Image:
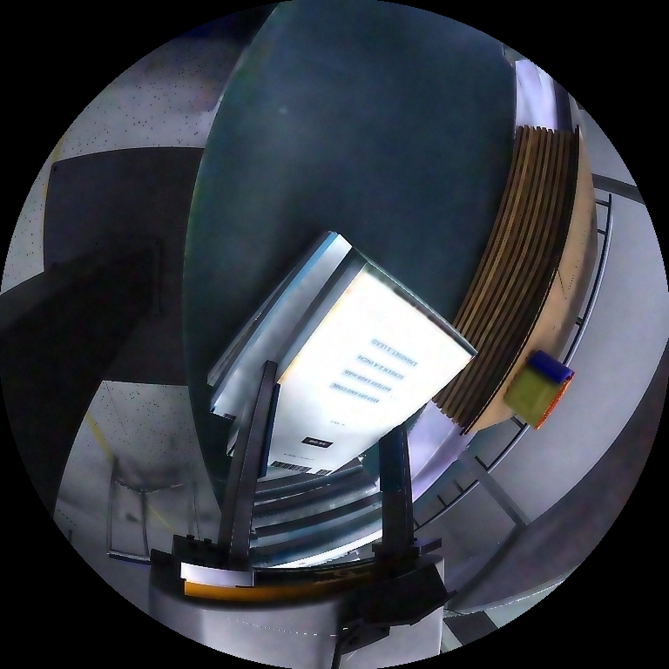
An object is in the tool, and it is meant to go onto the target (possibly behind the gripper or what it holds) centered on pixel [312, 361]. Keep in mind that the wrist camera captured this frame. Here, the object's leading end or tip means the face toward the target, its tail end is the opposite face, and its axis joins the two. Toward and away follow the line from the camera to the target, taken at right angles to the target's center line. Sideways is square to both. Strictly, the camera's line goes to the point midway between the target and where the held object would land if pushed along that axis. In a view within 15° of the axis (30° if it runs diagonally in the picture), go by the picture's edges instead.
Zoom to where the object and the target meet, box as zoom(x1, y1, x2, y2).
zoom(230, 160, 590, 520)
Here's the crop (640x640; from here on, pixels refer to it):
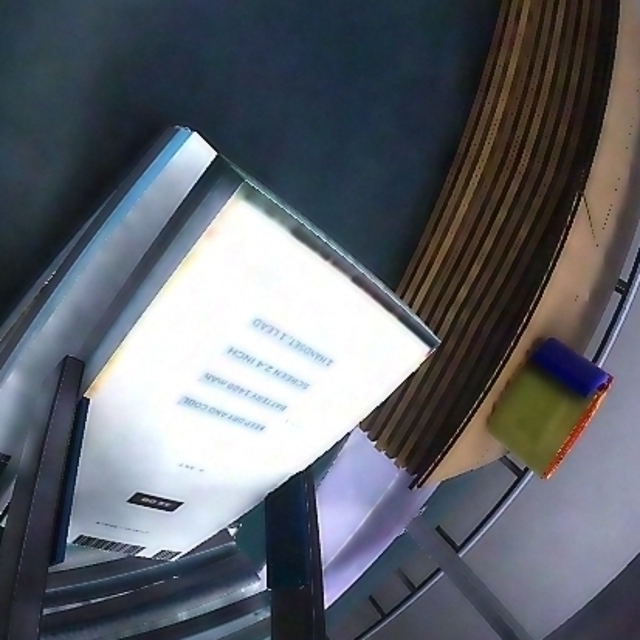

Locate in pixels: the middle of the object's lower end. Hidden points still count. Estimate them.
[183, 405]

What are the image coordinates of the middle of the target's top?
[147, 357]

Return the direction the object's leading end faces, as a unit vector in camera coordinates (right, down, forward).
[-0.15, -0.56, 0.82]

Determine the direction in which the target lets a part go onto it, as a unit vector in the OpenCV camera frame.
[-0.38, -0.46, 0.80]

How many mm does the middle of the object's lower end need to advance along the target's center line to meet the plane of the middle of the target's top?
28 mm

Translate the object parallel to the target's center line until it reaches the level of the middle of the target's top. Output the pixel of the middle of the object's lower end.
[158, 362]

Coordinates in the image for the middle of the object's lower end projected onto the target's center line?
[172, 400]

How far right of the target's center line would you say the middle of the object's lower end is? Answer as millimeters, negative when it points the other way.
3

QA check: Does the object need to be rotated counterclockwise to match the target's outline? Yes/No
No

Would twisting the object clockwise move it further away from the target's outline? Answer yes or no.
No

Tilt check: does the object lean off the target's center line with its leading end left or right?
Right

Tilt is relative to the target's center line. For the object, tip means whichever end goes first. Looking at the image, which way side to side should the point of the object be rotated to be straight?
Left

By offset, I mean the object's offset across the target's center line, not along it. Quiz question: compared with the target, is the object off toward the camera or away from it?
Away from it

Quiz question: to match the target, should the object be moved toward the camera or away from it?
Toward it
